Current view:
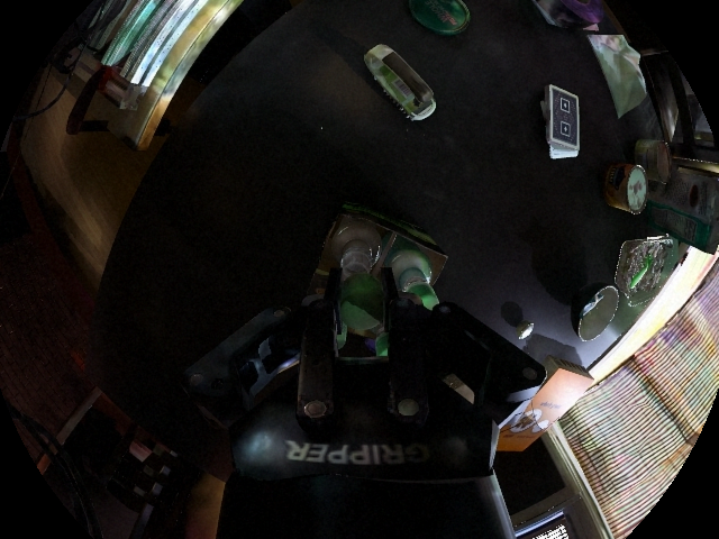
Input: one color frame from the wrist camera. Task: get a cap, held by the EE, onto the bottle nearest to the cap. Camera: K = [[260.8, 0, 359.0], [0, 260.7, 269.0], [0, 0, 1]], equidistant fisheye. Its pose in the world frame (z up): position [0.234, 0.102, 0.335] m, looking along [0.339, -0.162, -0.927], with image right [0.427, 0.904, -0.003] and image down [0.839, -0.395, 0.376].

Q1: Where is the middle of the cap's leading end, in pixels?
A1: (361, 290)

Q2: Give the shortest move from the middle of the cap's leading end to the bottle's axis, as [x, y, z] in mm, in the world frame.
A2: [0.1, -4.7, 0.0]

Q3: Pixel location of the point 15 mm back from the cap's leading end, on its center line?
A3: (361, 304)

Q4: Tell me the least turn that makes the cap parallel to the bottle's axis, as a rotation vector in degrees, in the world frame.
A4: [-2, -4, 0]

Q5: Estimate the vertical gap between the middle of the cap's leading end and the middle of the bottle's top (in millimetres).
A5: 29.4

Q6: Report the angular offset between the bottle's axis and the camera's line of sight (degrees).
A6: 23

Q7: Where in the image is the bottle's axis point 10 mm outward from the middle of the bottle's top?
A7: (355, 280)

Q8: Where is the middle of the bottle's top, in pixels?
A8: (355, 274)

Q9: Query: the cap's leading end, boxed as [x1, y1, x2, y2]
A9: [341, 272, 382, 307]

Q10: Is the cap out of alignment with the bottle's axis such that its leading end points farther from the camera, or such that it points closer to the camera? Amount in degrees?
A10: 4 degrees closer

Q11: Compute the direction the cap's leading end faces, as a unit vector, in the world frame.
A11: [-0.07, 0.03, -1.00]

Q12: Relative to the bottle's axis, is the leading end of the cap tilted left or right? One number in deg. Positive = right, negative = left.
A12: 0

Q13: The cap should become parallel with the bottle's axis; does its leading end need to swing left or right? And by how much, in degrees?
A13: 0 degrees

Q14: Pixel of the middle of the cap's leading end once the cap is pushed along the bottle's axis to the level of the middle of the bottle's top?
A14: (361, 271)

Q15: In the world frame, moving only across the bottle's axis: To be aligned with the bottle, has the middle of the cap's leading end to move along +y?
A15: No
